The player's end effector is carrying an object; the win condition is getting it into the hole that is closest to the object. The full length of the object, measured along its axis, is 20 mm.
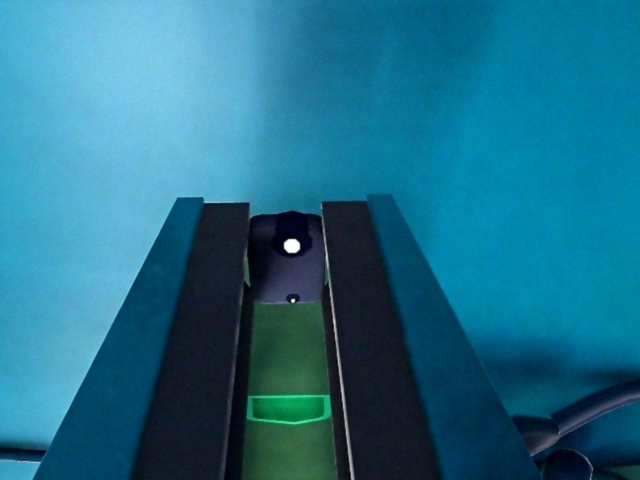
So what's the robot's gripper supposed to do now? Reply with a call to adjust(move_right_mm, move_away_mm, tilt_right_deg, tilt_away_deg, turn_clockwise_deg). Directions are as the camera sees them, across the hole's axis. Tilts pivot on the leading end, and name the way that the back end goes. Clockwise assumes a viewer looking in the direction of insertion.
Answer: adjust(0.2, 0.4, 1, 10, 0)
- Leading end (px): (287, 297)
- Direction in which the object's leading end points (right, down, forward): [-0.02, 0.71, 0.70]
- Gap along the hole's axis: 29.5 mm
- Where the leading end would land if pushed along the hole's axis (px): (286, 411)
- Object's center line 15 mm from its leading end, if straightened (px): (288, 227)
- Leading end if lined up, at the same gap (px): (288, 296)
